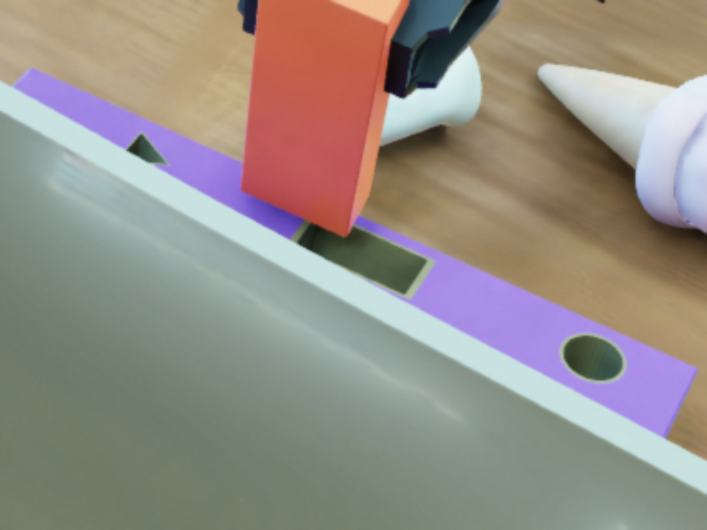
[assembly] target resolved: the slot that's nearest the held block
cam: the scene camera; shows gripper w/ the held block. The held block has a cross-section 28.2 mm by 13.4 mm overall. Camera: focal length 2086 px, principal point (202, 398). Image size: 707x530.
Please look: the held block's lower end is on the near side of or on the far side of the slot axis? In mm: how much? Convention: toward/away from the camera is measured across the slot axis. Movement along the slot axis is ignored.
Far side, 10.9 mm
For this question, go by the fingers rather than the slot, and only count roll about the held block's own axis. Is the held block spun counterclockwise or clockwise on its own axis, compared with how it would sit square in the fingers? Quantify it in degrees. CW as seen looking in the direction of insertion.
Clockwise, 0.7 deg
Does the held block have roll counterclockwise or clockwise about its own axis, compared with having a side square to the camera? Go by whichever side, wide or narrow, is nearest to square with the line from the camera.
Clockwise
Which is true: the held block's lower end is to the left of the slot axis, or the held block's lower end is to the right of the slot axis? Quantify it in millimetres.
Left, 16.6 mm
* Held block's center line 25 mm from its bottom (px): (312, 137)
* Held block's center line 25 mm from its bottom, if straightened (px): (323, 114)
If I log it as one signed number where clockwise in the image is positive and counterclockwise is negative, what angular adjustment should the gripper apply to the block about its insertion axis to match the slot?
2.3°
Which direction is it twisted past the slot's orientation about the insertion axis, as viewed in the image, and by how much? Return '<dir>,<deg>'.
counterclockwise,2.3
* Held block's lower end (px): (304, 193)
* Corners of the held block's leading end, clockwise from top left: (263, 148), (369, 195), (346, 239), (239, 191)
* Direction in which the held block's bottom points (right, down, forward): [-0.03, 0.42, 0.91]
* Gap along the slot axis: 4.1 mm
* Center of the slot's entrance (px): (361, 252)
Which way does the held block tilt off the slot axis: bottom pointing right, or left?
Right
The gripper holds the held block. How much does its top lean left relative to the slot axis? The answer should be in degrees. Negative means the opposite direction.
2.0
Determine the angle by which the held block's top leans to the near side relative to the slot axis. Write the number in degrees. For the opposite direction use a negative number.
17.7
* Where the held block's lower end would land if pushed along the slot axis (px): (301, 205)
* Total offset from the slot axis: 19.9 mm
